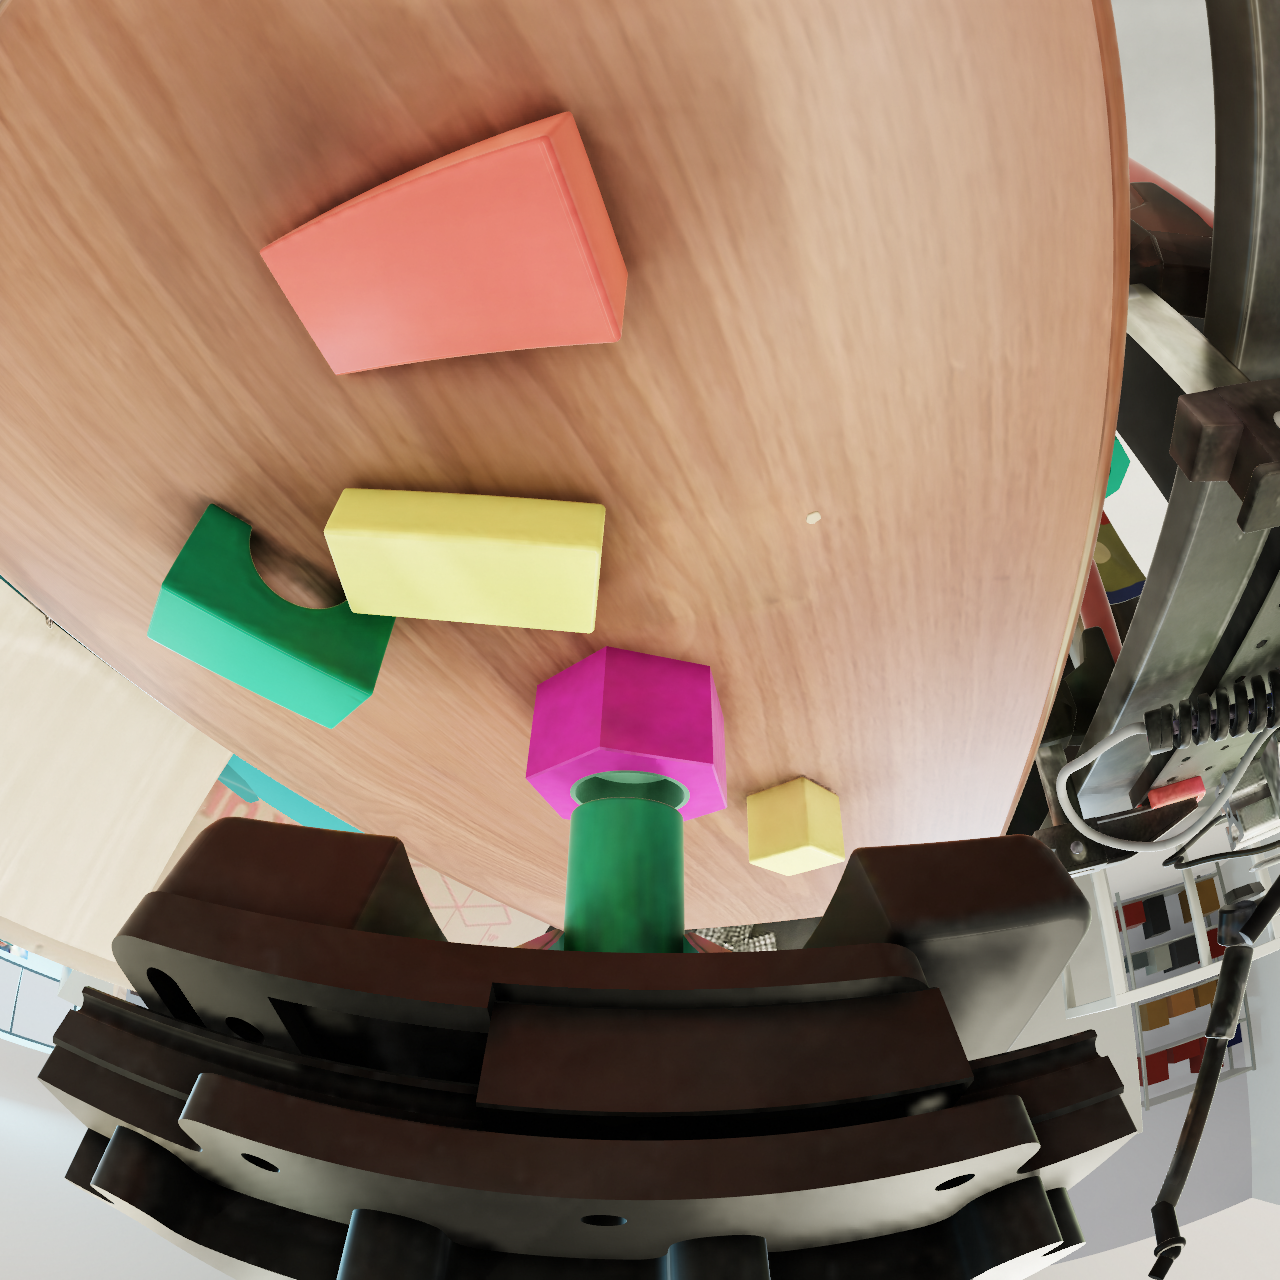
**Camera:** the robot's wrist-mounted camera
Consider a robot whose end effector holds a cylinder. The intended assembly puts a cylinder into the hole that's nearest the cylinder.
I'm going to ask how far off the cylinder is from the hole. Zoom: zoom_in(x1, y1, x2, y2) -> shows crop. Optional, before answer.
zoom_in(440, 660, 760, 980)
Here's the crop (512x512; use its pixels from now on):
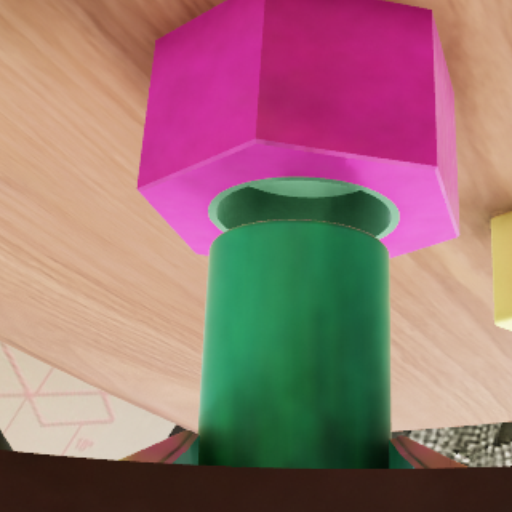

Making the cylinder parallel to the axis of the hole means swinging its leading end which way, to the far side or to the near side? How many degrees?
0°

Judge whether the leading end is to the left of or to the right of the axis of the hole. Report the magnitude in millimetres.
left, 1 mm

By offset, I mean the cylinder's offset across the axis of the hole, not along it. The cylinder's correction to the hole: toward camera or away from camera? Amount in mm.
Away from camera, 14 mm.

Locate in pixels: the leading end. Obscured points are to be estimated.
[299, 251]

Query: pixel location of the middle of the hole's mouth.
[303, 217]

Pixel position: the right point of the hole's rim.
[391, 220]

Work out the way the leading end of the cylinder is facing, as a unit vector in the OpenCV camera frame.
[0.02, -0.81, 0.59]

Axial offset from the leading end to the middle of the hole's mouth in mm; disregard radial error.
12 mm

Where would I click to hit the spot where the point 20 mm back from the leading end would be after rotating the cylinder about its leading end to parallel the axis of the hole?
[294, 367]

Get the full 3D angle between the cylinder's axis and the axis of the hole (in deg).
1°
